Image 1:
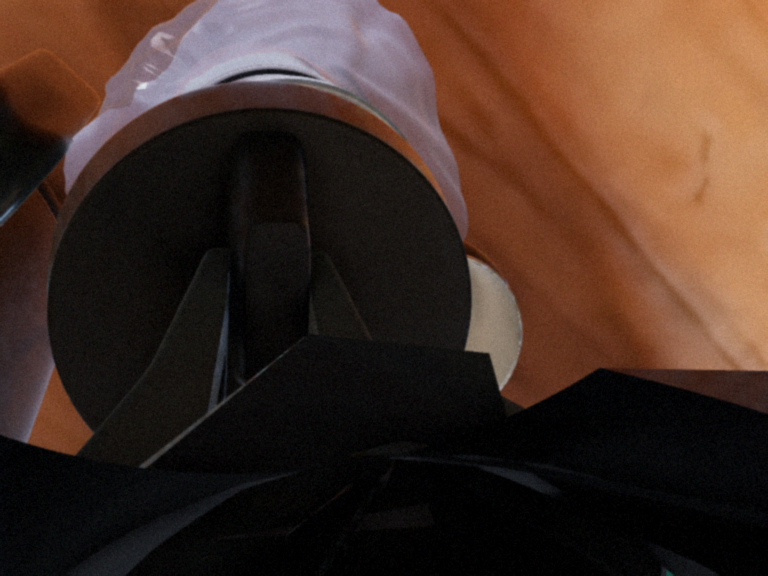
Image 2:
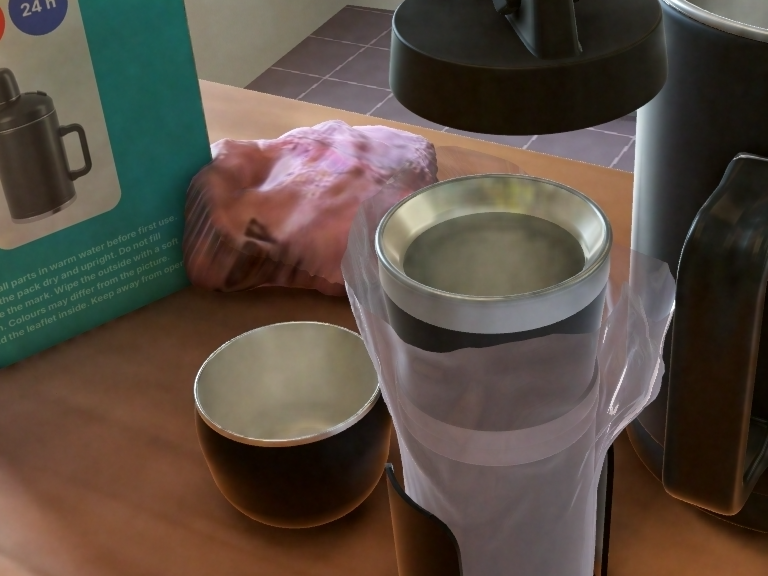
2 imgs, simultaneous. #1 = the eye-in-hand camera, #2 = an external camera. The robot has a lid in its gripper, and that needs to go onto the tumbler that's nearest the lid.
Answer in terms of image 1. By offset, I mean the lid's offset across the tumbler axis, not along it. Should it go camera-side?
No.
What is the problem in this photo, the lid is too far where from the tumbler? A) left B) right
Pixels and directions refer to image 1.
A
